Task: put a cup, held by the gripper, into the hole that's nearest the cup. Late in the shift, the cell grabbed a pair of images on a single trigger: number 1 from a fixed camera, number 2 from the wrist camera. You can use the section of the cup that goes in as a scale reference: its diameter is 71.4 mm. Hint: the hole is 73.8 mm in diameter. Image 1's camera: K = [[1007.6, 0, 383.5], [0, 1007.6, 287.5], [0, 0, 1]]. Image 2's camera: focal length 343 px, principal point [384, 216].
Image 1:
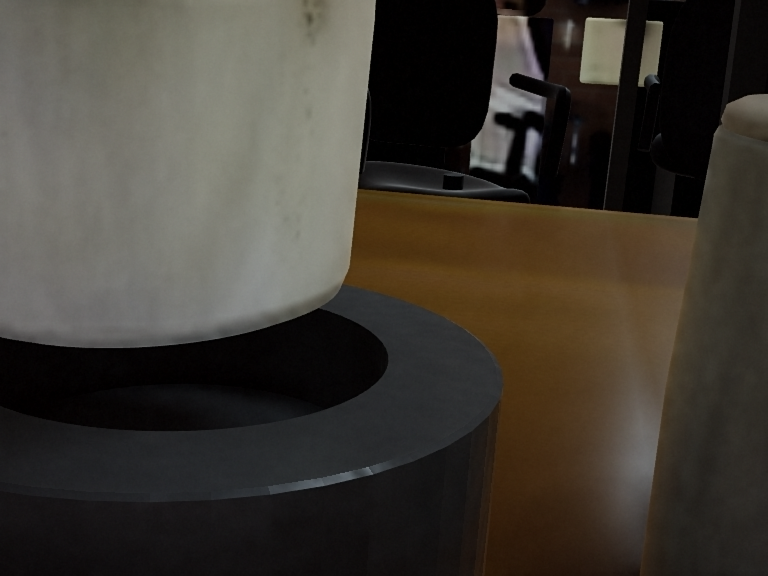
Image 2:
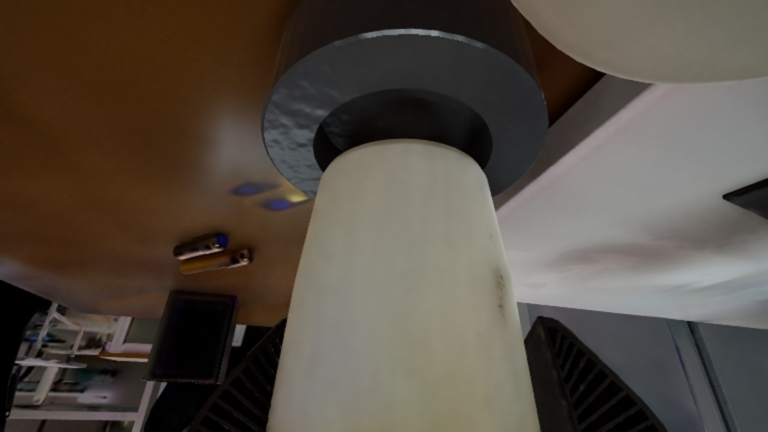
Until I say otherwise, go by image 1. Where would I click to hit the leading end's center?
[152, 293]
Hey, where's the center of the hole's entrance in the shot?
[179, 346]
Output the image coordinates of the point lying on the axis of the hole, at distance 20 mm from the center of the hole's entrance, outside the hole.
[180, 235]
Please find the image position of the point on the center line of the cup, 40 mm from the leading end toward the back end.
[137, 55]
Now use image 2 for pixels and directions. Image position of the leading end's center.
[402, 183]
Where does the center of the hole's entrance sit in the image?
[401, 158]
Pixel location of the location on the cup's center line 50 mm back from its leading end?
[401, 304]
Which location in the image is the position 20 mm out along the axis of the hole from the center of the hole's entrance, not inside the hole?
[401, 198]
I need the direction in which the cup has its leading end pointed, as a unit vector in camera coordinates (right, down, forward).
[0.03, -0.91, 0.41]
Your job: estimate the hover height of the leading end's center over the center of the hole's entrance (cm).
0.98 cm
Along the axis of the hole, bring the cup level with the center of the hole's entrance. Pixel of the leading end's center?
[402, 164]
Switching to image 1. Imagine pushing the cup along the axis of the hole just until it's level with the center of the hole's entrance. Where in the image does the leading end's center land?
[152, 347]
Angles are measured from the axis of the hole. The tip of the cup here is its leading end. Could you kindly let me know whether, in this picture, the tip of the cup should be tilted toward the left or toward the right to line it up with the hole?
The tip should be tilted toward the left.
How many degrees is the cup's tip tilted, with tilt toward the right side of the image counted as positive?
4°
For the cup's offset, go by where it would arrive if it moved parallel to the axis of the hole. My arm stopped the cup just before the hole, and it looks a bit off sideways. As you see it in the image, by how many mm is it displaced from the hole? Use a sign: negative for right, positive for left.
+4.6 mm
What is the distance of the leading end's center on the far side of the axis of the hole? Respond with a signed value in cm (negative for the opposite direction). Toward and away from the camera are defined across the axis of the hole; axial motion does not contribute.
-0.04
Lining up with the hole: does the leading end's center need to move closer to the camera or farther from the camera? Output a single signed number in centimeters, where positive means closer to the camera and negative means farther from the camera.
-0.04
